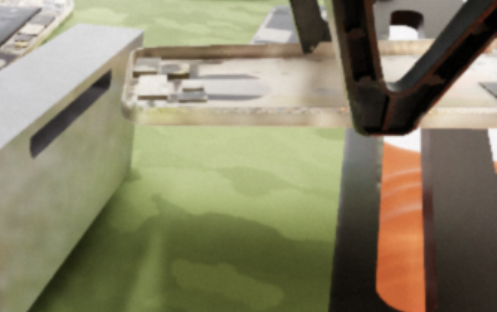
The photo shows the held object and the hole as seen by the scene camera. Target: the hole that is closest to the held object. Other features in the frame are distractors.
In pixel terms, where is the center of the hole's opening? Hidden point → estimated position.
[76, 108]
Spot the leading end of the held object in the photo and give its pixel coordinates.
[124, 81]
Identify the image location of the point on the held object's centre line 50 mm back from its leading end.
[275, 79]
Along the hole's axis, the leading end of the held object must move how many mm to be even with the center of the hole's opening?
6.9 mm
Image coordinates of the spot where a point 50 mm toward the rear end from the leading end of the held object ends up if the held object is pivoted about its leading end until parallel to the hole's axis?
[274, 102]
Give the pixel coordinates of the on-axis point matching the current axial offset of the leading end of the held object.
[96, 112]
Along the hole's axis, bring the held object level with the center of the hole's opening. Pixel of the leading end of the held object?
[106, 79]
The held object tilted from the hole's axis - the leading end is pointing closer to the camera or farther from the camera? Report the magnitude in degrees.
Closer, 13 degrees
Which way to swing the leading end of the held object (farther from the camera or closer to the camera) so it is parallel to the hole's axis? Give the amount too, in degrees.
Farther, 13 degrees
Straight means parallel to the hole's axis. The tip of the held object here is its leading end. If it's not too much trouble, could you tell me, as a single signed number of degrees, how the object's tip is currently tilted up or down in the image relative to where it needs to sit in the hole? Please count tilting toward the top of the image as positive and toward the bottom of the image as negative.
-9°
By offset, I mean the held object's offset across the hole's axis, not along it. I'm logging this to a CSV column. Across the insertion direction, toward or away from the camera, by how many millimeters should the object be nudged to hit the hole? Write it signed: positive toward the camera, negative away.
25.3
